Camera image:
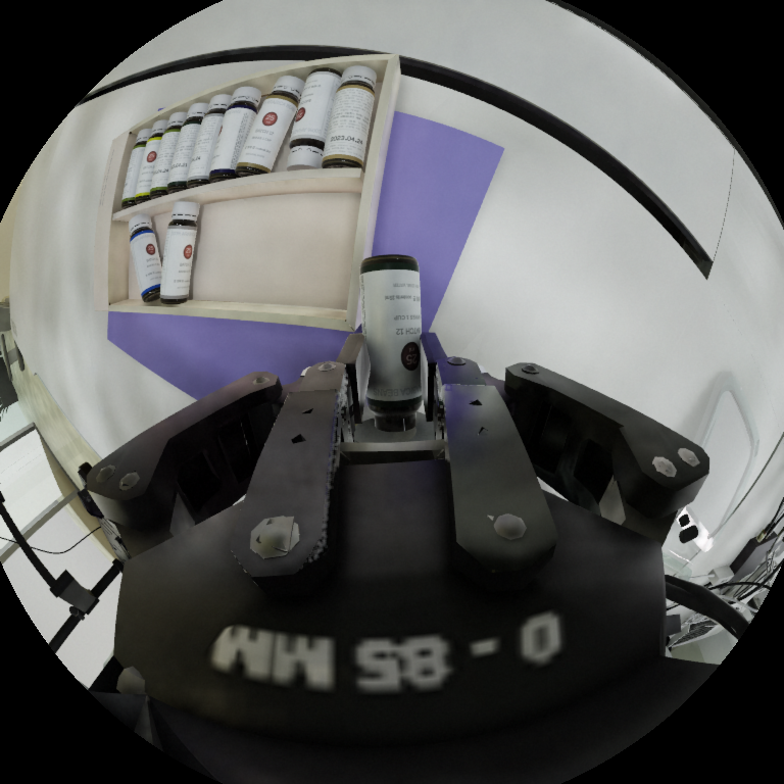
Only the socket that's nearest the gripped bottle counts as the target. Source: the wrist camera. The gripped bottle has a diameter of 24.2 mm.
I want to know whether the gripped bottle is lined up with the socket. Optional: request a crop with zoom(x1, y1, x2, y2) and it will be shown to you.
zoom(280, 200, 540, 460)
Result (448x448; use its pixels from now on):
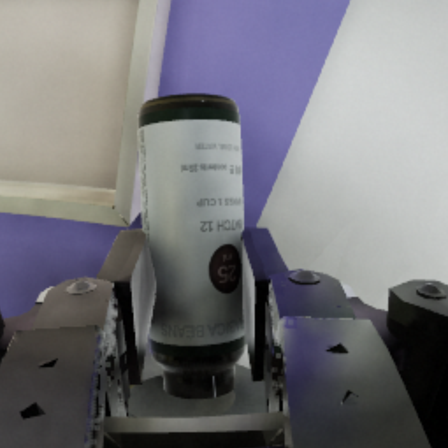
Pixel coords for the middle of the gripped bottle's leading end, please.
(199, 385)
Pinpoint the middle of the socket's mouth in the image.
(179, 396)
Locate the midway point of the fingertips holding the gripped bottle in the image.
(195, 266)
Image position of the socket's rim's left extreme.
(124, 398)
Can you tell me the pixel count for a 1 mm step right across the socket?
4.0
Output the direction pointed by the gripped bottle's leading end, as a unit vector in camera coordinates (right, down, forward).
[0.04, 0.97, 0.25]
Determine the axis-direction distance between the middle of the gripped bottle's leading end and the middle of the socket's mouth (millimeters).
1.1
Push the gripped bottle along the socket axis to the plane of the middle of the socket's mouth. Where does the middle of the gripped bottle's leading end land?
(199, 389)
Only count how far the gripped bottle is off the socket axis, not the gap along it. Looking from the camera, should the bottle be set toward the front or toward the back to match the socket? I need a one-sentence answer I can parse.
It should be set toward the front.
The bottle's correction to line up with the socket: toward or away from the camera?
Toward
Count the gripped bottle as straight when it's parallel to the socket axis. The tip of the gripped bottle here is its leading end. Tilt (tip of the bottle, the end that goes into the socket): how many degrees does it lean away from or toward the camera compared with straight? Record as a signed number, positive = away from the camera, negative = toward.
-6°
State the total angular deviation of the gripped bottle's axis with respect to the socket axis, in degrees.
6
